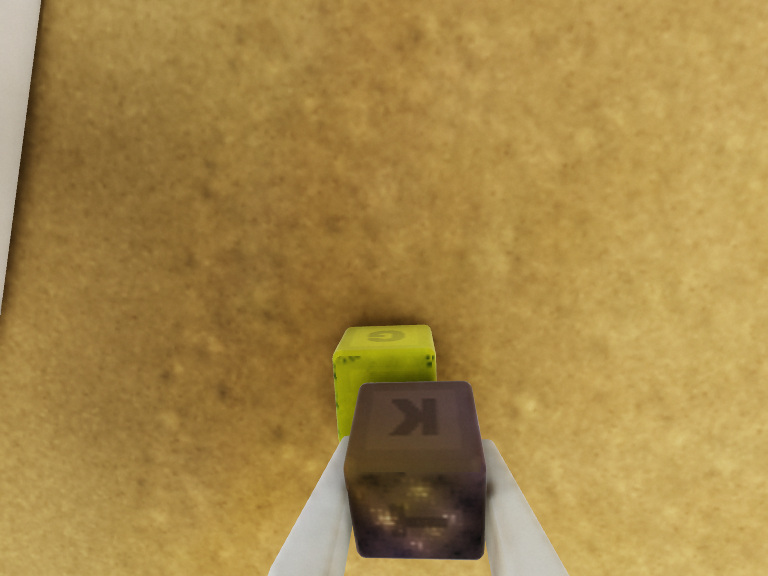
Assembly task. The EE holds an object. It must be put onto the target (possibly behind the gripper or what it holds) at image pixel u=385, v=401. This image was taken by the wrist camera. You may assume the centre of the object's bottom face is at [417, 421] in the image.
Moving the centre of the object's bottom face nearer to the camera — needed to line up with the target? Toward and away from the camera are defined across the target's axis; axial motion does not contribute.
yes
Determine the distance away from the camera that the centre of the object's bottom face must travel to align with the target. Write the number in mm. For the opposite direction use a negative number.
-4.7
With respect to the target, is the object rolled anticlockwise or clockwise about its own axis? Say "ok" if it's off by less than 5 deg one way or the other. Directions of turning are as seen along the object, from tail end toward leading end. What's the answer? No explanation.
ok
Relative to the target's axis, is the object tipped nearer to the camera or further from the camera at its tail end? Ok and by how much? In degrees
15 deg further
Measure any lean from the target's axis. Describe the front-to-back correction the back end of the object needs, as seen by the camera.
Leaning toward the camera
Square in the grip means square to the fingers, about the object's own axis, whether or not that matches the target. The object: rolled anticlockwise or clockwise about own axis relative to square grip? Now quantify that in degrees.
3 deg anticlockwise
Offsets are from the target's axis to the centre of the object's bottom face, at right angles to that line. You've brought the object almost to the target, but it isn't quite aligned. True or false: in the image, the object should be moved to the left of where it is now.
True
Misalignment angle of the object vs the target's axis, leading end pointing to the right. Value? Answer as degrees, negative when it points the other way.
1
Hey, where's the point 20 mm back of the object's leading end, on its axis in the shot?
[416, 468]
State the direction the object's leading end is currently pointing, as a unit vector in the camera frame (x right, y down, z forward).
[0.07, -0.42, 0.90]
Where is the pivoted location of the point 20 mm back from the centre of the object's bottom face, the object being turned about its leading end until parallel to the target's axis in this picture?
[418, 454]
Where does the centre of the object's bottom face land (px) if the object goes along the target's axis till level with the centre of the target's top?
[416, 415]
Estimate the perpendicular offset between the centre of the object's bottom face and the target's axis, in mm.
12.2
